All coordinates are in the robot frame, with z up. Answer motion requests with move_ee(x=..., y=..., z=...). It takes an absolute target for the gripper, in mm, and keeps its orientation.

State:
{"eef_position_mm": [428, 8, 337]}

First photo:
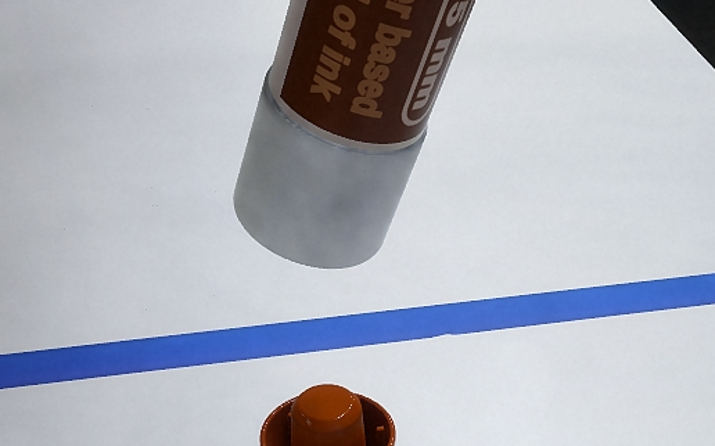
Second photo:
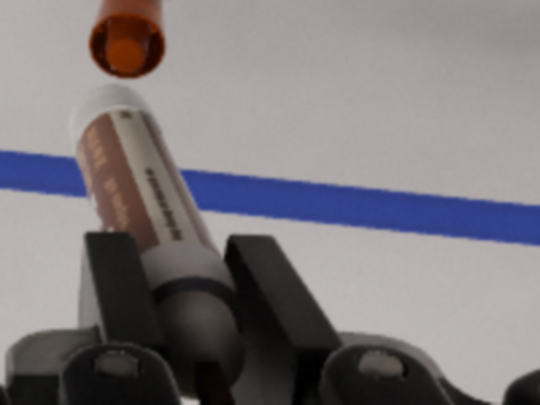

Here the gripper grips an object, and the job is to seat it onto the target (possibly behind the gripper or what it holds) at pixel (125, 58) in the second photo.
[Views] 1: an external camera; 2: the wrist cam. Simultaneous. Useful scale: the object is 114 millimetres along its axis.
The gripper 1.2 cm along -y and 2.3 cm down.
move_ee(x=428, y=-4, z=314)
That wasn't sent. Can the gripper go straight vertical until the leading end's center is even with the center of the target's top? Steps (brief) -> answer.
Now at [428, 8, 337]
Move by [0, 0, -27]
x: 428 + 0 = 428
y: 8 + 0 = 8
z: 337 - 27 = 310
So: move_ee(x=428, y=8, z=310)
